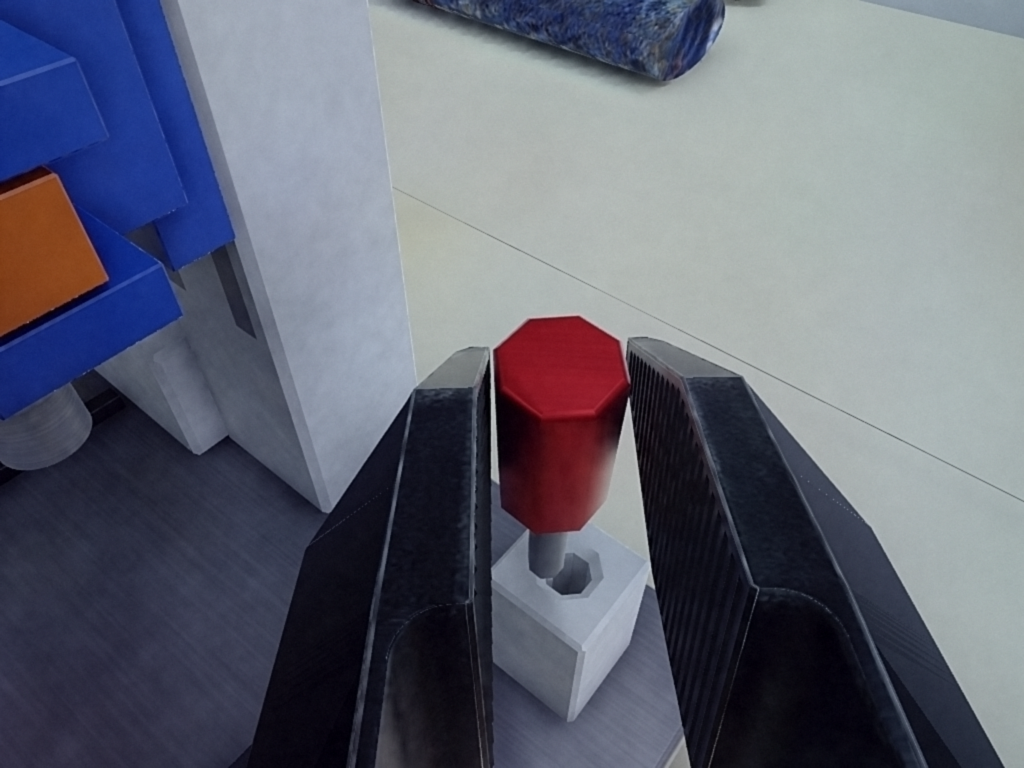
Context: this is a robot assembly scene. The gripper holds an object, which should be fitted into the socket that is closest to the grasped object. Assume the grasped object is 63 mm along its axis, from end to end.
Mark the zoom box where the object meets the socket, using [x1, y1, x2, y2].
[410, 470, 660, 720]
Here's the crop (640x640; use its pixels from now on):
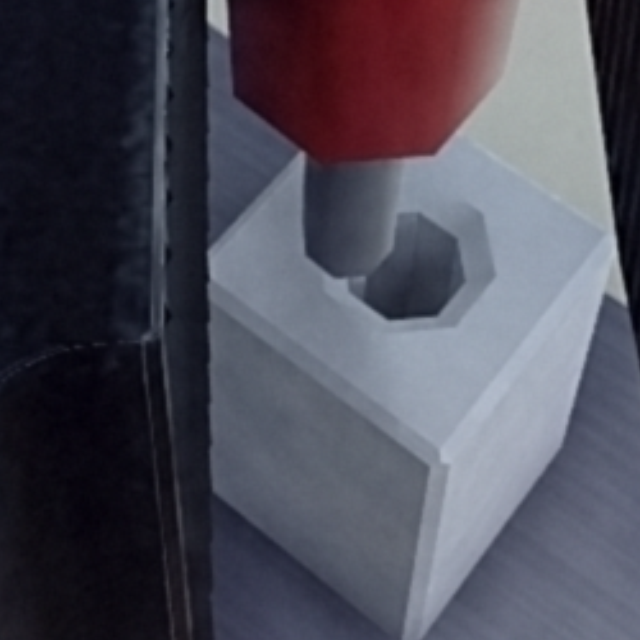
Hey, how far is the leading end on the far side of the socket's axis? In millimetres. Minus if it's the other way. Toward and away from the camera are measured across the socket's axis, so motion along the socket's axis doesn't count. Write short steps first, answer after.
Leading end at (345, 262), socket at (404, 251)
Gap along the axis ≈ 7.8 mm
Pushed straight in, it lands at (341, 315)
Its miss has a component of 71.1 px closer to the camera
Scale that way ≈ 12.08 px/mm
Offset = 71.1 / 12.08 = 5.9 mm
Answer: -5.9
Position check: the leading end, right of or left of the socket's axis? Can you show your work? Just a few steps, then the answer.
Leading end at (345, 262), socket at (404, 251)
Gap along the axis ≈ 7.8 mm
Pushed straight in, it lands at (341, 315)
Its miss has a component of 57.2 px left
Scale that way ≈ 13.4 px/mm
Offset = 57.2 / 13.4 = 4.3 mm
Answer: Left
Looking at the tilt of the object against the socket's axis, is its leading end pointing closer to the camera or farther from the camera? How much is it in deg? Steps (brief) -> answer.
Leading end at (345, 262)
30 mm back along its center line: (360, 68)
If it were straight, that would be at (363, 6)
The difference has a component of 58.9 px closer to the camera
At about 13.92 px/mm, that's 58.9 / 13.92 = 4.2 mm
Its tail end leans asin(4.2 / 30) = 8° that way, so its leading end points farther from the camera
Answer: Farther, 8°
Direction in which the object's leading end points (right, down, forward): [0.01, 0.58, 0.81]
